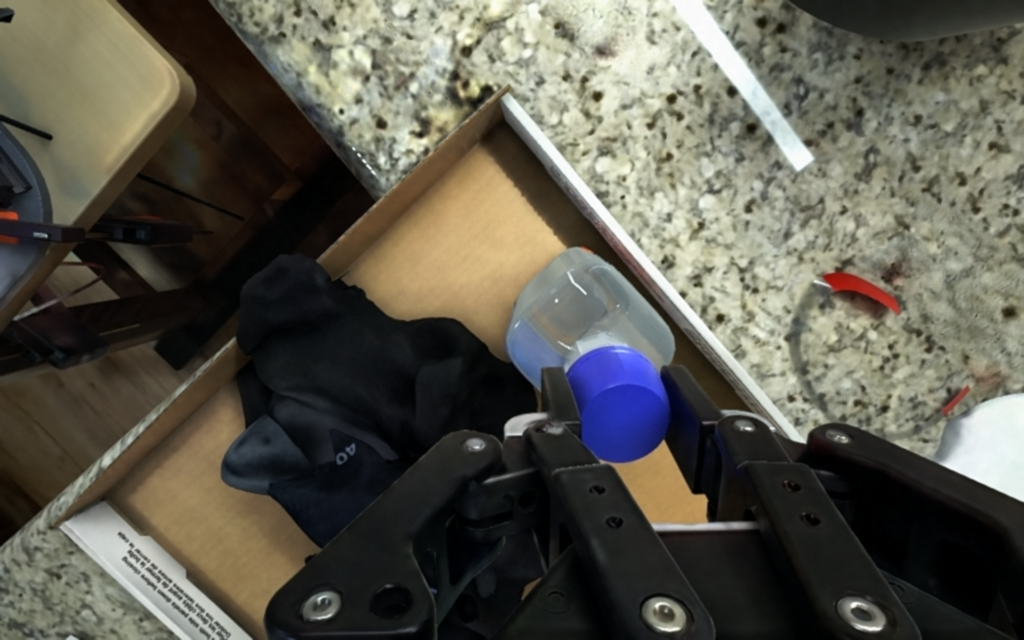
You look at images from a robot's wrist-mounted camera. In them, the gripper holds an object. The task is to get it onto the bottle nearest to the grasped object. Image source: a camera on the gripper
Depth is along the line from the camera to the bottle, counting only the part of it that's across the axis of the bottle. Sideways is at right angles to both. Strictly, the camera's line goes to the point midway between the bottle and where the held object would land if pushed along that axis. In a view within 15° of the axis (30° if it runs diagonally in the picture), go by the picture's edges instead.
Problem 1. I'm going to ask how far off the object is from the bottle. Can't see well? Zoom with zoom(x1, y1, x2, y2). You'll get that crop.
zoom(530, 310, 690, 470)
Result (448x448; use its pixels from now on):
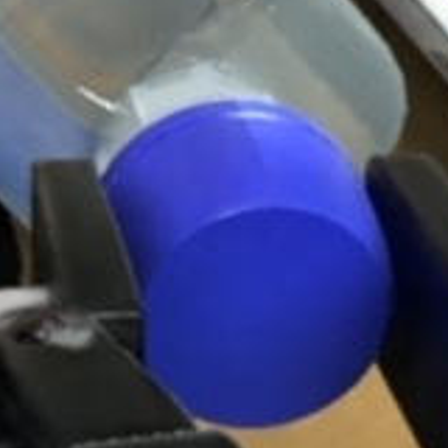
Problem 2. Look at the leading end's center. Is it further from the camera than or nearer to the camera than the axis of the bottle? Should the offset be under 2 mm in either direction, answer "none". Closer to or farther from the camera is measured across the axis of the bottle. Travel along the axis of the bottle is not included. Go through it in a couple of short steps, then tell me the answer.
Leading end at [222, 225], bottle at [210, 193]
Gap along the axis ≈ 14.0 mm
Pushed straight on, it lands at [207, 191]
Its miss has a component of 3.5 px nearer to the camera
Scale that way ≈ 7.89 px/mm
Offset = 3.5 / 7.89 = 0.4 mm
Answer: none
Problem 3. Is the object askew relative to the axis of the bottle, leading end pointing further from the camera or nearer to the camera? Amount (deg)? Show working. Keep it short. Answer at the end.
Leading end at [222, 225]
20 mm back along its center line: [261, 312]
If it were straight, that would be at [249, 285]
The difference has a component of 31.0 px further from the camera
At about 9.48 px/mm, that's 31.0 / 9.48 = 3.3 mm
Its tail end leans asin(3.3 / 20) = 9° that way, so its leading end points nearer to the camera
Answer: Nearer, 9°
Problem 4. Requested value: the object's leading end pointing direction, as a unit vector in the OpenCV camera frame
[-0.03, -0.32, 0.95]
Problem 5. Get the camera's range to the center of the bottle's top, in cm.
19.0 cm
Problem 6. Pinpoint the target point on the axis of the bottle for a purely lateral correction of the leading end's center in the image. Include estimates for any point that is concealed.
[225, 228]
